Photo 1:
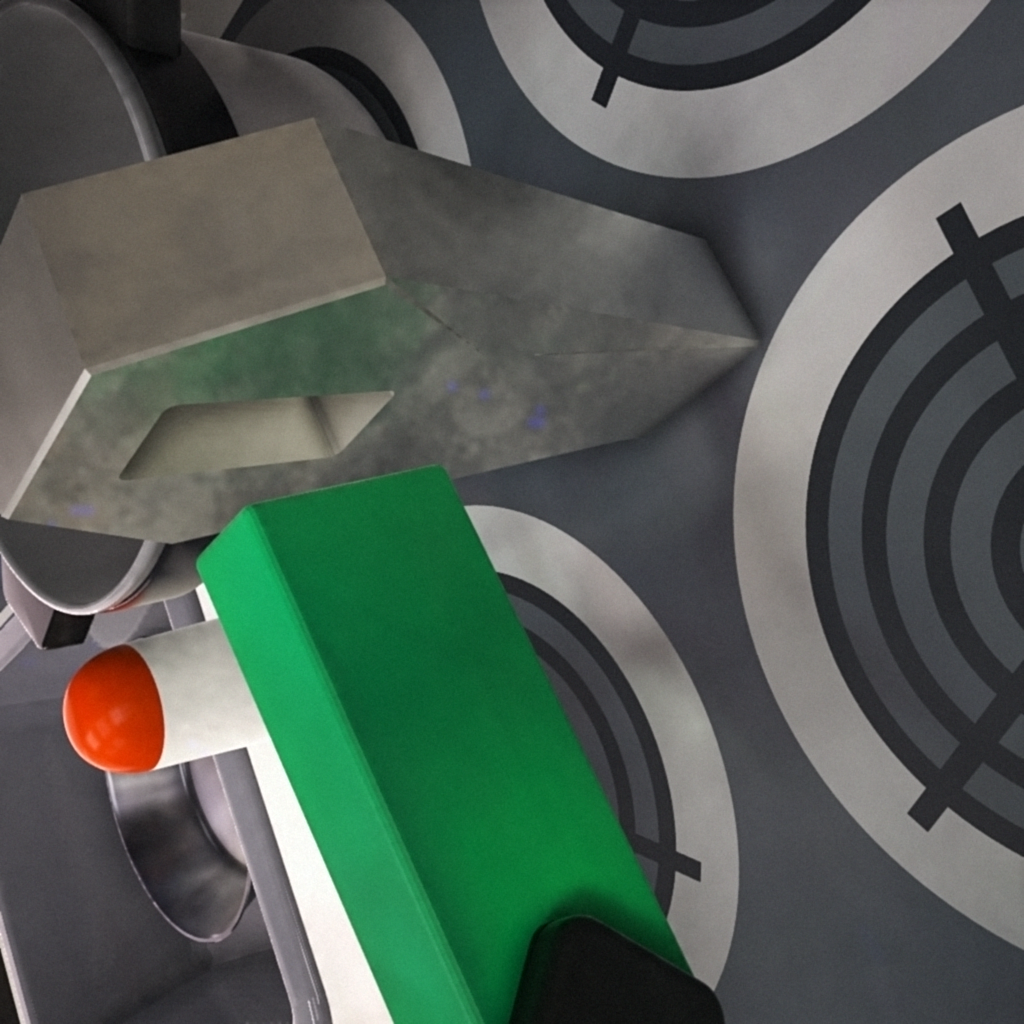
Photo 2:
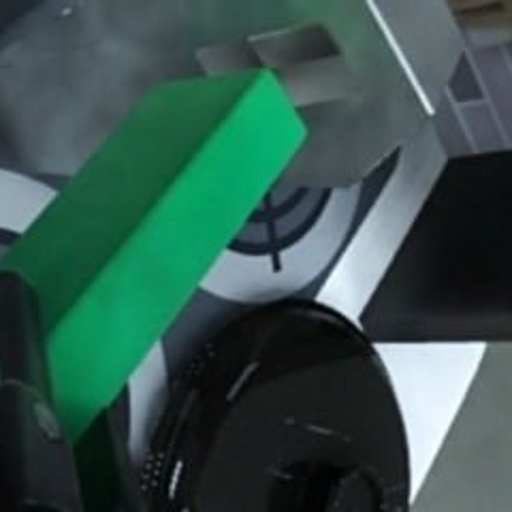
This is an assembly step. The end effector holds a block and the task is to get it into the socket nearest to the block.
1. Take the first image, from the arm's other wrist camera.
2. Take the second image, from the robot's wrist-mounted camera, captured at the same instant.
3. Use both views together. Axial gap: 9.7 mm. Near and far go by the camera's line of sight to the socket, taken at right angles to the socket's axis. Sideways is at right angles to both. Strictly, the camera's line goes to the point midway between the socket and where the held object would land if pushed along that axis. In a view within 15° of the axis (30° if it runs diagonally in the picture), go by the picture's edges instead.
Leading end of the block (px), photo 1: (322,507)
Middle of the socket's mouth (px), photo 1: (262,434)
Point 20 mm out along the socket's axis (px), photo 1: (325,590)
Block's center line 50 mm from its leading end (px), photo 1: (511,917)
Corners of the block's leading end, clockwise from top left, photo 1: (243,501), (446,458), (384,512), (188,560)
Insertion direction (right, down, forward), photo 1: [-0.40, -0.88, 0.26]
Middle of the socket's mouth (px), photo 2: (275,71)
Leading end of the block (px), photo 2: (229,106)
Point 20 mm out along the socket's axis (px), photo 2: (225,147)
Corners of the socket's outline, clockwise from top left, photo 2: (191,50), (321,20), (365,94), (235,116)
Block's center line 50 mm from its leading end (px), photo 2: (58,318)
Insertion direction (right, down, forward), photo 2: [0.47, -0.60, 0.64]
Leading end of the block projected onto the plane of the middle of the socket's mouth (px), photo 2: (253,71)
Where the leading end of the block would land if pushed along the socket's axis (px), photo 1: (292,435)
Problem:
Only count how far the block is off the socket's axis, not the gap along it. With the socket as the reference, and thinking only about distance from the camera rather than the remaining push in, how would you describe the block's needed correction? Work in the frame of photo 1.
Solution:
Closer to the camera
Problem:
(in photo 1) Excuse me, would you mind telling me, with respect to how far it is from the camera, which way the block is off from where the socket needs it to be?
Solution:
Too far from the camera
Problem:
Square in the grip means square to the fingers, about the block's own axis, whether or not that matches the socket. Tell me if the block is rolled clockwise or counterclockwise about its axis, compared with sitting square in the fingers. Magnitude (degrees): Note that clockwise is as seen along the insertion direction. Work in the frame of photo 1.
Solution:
Clockwise, 3 deg
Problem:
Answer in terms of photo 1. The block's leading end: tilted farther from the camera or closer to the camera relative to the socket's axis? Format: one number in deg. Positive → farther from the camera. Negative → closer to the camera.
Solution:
-3
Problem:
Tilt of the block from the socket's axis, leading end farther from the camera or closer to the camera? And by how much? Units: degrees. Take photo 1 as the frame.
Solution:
Closer, 3 deg
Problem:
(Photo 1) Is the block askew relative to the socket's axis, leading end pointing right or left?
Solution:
Left
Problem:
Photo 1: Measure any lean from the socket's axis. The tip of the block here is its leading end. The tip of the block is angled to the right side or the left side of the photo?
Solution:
It is angled to the left side.
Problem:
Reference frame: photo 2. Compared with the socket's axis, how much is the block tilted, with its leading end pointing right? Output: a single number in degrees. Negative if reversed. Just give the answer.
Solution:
3
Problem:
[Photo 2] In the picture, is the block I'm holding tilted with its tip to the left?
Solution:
No
